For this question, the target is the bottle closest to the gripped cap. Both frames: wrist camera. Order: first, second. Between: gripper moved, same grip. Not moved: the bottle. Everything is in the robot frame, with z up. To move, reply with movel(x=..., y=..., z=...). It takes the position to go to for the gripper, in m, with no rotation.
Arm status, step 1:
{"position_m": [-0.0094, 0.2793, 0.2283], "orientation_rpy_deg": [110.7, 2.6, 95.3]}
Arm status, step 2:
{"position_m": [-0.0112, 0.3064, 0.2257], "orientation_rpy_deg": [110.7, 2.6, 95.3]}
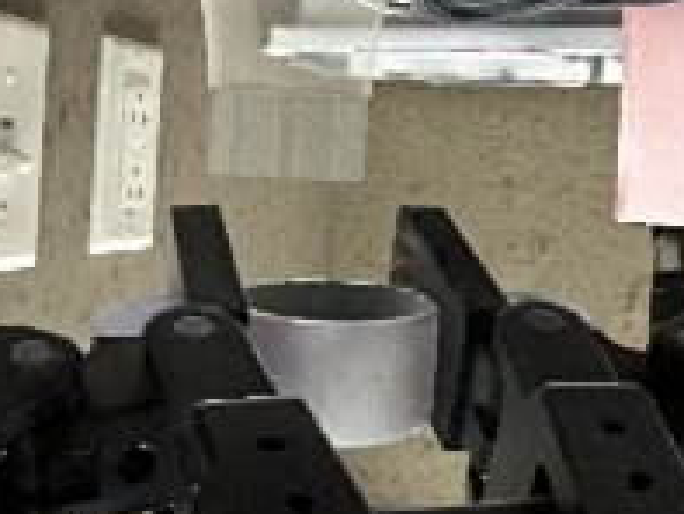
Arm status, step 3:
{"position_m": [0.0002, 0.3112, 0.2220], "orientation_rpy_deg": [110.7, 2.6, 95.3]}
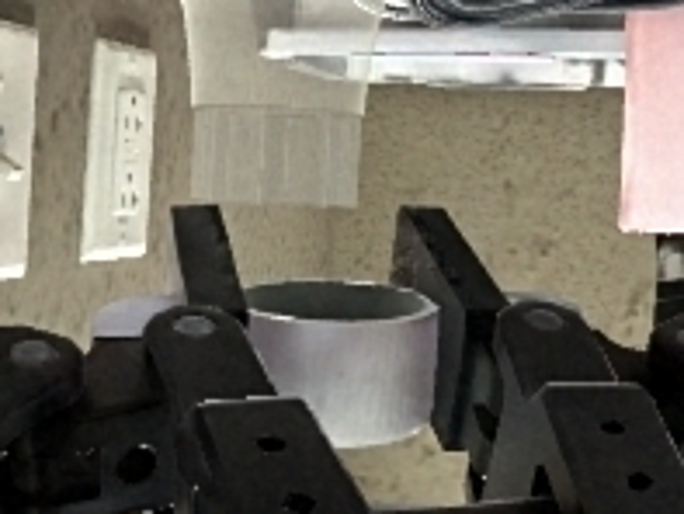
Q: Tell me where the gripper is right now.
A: [0.0002, 0.3112, 0.2220]
